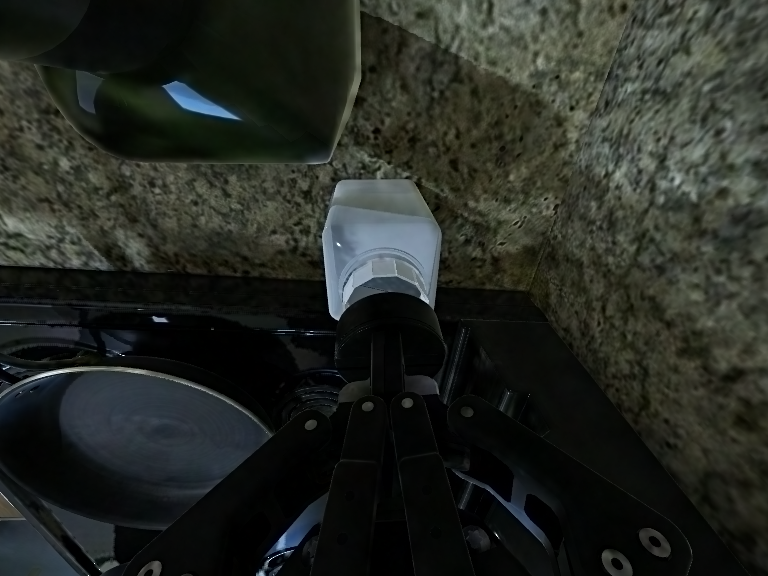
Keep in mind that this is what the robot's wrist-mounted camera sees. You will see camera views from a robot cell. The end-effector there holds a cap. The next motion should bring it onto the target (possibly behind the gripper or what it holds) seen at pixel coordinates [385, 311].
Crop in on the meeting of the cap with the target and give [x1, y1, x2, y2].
[290, 220, 460, 390]
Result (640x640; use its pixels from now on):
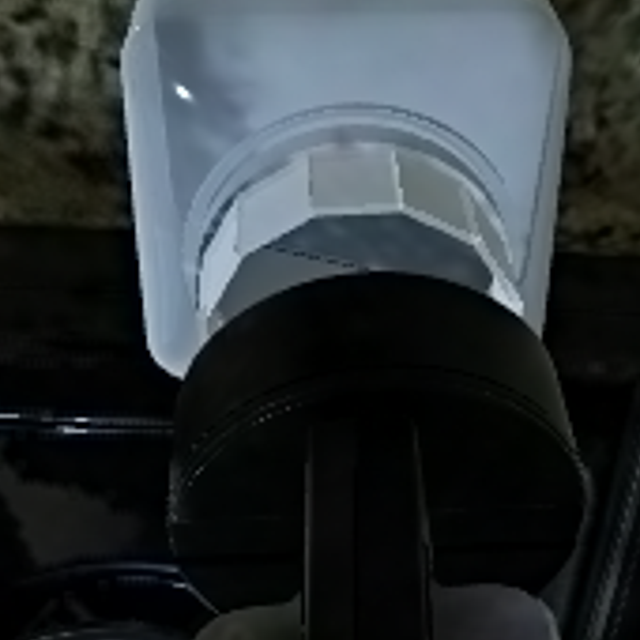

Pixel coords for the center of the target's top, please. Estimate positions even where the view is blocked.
(361, 345)

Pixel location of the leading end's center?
(367, 415)

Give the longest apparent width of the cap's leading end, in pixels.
384

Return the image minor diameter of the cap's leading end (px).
265

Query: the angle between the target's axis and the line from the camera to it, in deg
36

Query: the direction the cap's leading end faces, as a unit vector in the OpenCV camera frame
[-0.07, -0.63, 0.77]

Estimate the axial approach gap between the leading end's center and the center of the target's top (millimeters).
10.3

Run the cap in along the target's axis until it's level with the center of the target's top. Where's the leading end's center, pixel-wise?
(363, 372)

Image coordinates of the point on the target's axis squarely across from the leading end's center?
(365, 387)

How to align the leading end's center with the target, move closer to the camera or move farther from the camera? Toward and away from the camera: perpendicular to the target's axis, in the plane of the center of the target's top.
Closer

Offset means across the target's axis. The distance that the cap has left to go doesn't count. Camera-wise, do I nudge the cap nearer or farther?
nearer

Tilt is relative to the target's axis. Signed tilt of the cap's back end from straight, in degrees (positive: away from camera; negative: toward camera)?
+8°

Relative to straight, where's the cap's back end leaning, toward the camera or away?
It's leaning away from the camera.
